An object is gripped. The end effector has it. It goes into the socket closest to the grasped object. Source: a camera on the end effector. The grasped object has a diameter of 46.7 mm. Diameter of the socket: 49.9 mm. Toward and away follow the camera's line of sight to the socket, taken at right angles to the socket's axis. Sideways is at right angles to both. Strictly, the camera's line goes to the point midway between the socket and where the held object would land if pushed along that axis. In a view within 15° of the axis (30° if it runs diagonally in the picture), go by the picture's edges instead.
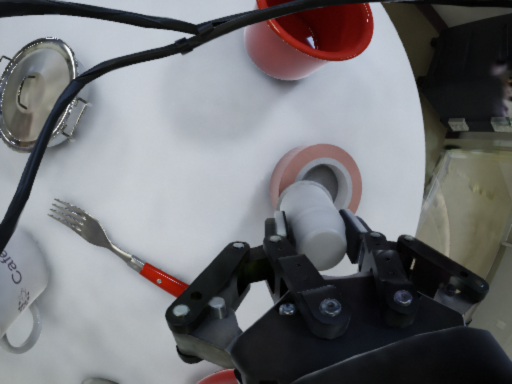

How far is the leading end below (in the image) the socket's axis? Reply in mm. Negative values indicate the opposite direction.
18.5

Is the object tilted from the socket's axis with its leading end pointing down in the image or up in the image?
up

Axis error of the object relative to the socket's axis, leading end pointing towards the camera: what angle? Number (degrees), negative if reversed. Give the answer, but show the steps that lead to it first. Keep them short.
Leading end at [304, 207]
50 mm back along its center line: [316, 235]
If it were straight, that would be at [335, 224]
The difference has a component of 11.7 px towards the camera
At about 1.29 px/mm, that's 11.7 / 1.29 = 9.1 mm
Its rear end leans asin(9.1 / 50) = 10° that way, so its leading end points away from the camera
Answer: -10

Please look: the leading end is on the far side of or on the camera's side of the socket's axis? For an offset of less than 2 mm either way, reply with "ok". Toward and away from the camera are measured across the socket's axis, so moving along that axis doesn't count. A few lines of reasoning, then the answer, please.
Leading end at [304, 207], socket at [324, 192]
Gap along the axis ≈ 8.8 mm
Pushed straight in, it lands at [300, 205]
Its miss has a component of 16.7 px towards the camera
Scale that way ≈ 1.02 px/mm
Offset = 16.7 / 1.02 = 16.4 mm
Answer: camera's side
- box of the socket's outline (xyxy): [298, 163, 347, 219]
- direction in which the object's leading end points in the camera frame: [0.03, -0.29, 0.96]
